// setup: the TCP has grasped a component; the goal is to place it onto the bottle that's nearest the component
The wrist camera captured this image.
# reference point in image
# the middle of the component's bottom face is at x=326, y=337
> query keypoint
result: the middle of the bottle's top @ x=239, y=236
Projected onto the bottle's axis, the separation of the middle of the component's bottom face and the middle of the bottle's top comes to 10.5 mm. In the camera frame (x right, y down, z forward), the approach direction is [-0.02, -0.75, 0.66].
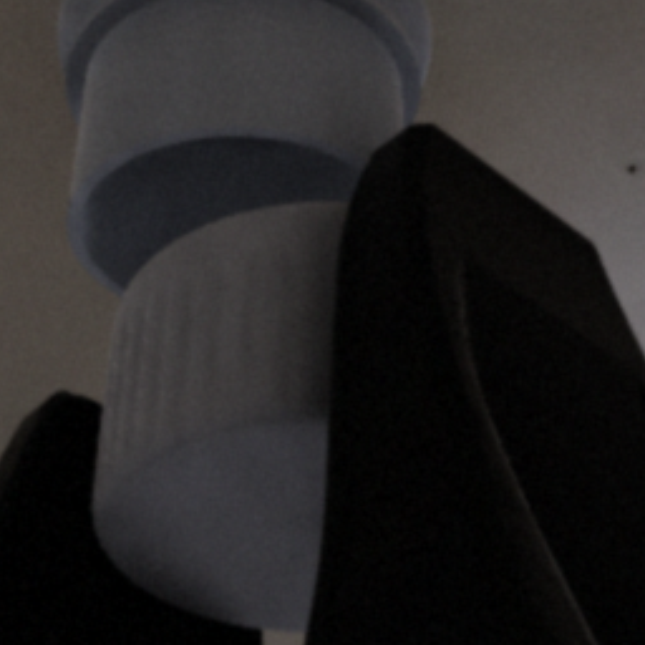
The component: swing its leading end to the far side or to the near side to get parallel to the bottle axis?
Near side
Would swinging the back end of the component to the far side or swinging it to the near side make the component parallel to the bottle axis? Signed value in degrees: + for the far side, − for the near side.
5
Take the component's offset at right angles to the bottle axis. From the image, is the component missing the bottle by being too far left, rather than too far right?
No
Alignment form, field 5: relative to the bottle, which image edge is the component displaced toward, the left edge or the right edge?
Right edge
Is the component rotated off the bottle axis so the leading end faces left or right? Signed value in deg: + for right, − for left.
1
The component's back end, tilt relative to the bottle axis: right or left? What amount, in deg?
1° left
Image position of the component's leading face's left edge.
x=114, y=336
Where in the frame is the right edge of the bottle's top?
x=411, y=236
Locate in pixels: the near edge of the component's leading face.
x=333, y=198
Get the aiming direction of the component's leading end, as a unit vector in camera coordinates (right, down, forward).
[-0.01, -0.70, 0.72]
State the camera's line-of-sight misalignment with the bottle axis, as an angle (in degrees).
55
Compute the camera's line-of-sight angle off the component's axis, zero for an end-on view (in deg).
55
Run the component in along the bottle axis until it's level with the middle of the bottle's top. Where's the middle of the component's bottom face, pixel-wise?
x=324, y=234
